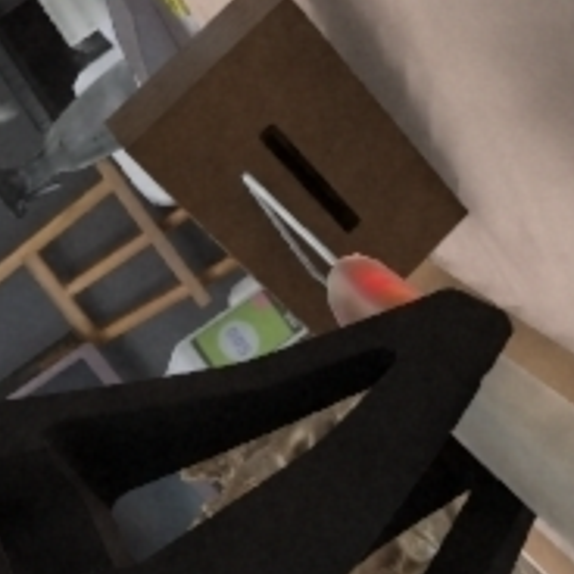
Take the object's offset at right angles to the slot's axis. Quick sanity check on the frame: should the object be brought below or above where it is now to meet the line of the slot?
Above
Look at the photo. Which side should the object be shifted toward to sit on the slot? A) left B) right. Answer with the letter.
B
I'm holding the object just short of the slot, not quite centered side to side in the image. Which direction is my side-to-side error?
Leftward.
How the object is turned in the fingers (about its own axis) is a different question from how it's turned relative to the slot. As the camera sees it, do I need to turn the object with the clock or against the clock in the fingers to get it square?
with
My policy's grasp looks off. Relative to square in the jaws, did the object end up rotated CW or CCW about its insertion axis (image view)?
CCW
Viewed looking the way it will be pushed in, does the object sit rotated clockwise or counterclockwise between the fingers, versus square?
counterclockwise
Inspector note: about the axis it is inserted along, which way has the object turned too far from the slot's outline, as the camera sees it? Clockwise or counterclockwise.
clockwise
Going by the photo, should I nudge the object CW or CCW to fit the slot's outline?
Nudge it 8° CCW.
